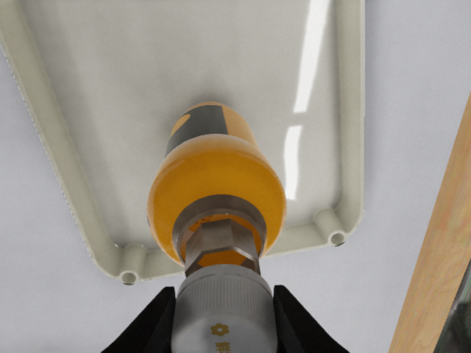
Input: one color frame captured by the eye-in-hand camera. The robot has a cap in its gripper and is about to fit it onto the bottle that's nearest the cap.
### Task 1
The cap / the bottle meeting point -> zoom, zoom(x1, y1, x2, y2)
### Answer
zoom(160, 183, 330, 353)
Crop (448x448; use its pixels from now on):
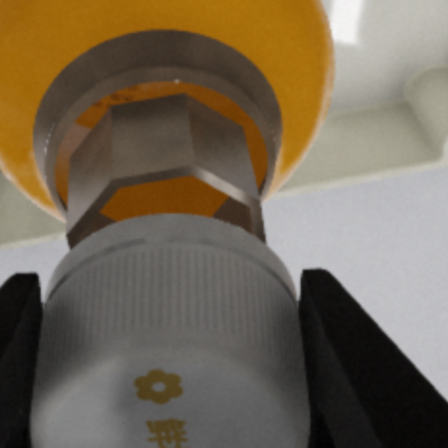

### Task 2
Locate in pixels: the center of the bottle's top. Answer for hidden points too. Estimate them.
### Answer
[169, 249]

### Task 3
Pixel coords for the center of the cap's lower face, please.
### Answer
[171, 308]

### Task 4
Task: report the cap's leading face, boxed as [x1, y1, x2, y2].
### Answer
[44, 212, 297, 393]

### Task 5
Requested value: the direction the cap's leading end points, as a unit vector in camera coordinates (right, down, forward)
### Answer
[-0.02, -0.47, 0.88]

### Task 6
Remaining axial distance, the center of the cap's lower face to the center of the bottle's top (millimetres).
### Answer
3.5 mm

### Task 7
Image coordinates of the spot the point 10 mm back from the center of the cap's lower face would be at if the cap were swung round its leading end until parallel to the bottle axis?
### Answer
[176, 373]

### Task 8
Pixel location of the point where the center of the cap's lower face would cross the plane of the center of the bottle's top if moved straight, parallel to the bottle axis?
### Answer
[169, 288]

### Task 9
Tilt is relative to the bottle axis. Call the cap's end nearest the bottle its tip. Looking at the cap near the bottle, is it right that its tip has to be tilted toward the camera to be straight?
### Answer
No

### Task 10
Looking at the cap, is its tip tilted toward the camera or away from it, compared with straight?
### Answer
toward

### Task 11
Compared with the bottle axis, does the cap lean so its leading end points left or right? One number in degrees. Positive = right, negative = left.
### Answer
4.1

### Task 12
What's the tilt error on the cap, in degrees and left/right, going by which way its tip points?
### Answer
4.1° right

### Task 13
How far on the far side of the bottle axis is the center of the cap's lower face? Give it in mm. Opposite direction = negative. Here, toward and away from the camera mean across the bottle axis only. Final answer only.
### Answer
6.2

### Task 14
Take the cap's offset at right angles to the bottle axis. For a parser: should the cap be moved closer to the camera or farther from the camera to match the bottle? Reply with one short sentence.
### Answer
It should be moved closer to the camera.
